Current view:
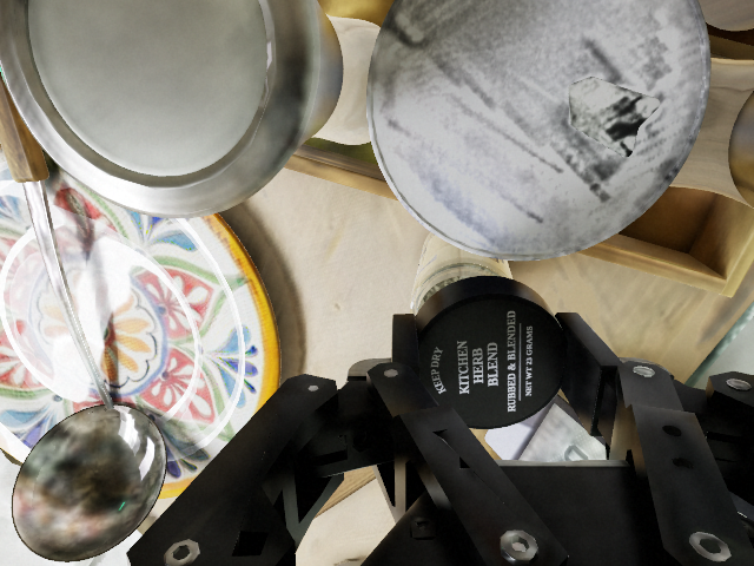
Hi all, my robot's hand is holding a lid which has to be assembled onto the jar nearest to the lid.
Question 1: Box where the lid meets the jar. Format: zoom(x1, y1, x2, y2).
zoom(290, 170, 600, 480)
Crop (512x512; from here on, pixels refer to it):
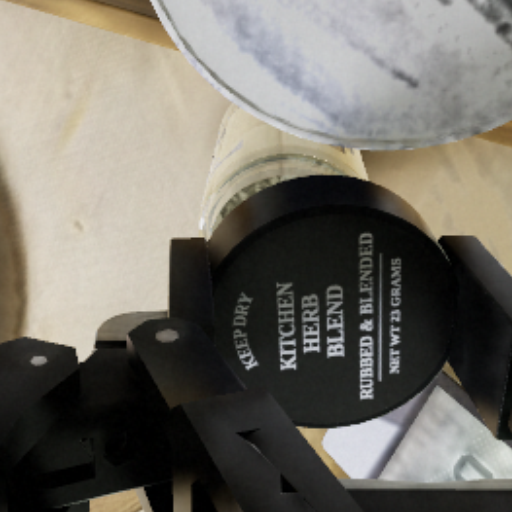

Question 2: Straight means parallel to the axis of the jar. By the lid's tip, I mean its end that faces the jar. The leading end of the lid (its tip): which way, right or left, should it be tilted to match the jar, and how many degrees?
Right, 7°

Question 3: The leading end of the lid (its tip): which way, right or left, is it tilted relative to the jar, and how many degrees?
Left, 7°

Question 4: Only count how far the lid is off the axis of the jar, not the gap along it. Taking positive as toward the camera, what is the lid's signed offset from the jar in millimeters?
+9 mm

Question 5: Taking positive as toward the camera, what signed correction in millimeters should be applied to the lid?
-9 mm

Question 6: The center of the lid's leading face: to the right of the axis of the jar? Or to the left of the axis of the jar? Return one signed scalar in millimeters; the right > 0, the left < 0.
+6

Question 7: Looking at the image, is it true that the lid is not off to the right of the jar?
No

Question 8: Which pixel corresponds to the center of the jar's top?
(288, 251)

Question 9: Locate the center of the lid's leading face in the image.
(317, 286)

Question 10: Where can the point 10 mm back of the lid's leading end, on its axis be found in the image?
(326, 313)

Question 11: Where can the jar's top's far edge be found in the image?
(293, 330)

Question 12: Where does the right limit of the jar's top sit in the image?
(380, 247)

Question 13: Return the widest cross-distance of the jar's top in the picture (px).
178 px

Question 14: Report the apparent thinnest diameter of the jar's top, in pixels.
160 px

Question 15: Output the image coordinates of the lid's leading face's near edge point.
(312, 174)

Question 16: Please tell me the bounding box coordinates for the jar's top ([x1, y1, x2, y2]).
[201, 168, 378, 329]

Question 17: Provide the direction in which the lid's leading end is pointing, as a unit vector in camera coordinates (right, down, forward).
[0.02, -0.39, 0.92]

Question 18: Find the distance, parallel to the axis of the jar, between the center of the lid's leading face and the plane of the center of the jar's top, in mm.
39 mm

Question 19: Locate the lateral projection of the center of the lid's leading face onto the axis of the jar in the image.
(290, 328)

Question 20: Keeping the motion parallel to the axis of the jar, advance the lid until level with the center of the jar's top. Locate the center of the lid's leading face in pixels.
(310, 216)

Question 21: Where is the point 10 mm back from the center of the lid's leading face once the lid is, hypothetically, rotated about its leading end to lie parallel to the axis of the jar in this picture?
(319, 310)
